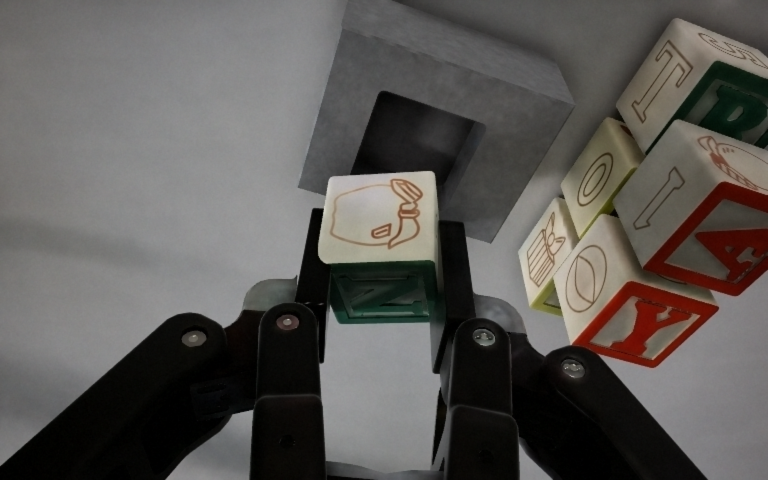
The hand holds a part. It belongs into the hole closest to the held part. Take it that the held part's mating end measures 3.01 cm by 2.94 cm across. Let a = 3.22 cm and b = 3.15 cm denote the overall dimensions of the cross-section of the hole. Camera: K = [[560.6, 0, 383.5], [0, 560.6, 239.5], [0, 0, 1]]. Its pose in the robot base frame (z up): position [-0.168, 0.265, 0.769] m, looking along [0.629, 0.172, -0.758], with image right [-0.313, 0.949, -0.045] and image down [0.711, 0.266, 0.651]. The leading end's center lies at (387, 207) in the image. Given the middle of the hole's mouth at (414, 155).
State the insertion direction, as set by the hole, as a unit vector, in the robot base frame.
[0.00, 0.00, -1.00]
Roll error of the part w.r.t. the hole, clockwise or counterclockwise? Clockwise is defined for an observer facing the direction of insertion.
Counterclockwise
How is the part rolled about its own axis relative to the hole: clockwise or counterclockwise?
Counterclockwise
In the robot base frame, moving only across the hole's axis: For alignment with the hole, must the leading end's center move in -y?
No
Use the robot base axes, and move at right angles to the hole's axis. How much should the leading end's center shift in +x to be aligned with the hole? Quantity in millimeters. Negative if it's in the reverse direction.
-15
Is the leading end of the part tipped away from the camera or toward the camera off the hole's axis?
Toward
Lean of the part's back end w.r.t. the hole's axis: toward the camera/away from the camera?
Away
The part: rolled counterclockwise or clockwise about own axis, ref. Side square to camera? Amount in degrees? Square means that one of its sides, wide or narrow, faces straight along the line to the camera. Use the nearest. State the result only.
Counterclockwise, 10 deg
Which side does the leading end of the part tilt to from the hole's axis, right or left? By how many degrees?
0 deg
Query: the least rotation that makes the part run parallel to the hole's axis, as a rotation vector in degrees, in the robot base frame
[4, -12, 0]
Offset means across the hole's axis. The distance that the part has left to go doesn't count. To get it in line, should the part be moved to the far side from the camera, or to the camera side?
To the camera side, 13 mm.
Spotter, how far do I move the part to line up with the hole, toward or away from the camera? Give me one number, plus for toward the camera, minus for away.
+13 mm
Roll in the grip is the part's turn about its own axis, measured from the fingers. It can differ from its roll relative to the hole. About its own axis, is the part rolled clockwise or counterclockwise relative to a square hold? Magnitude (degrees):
Counterclockwise, 13 deg
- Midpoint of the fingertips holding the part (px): (384, 241)
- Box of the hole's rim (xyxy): [346, 89, 489, 211]
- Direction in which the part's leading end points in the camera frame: [0.05, -0.80, 0.60]
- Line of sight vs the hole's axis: 32 deg
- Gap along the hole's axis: 7 mm
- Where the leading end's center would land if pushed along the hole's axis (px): (388, 192)
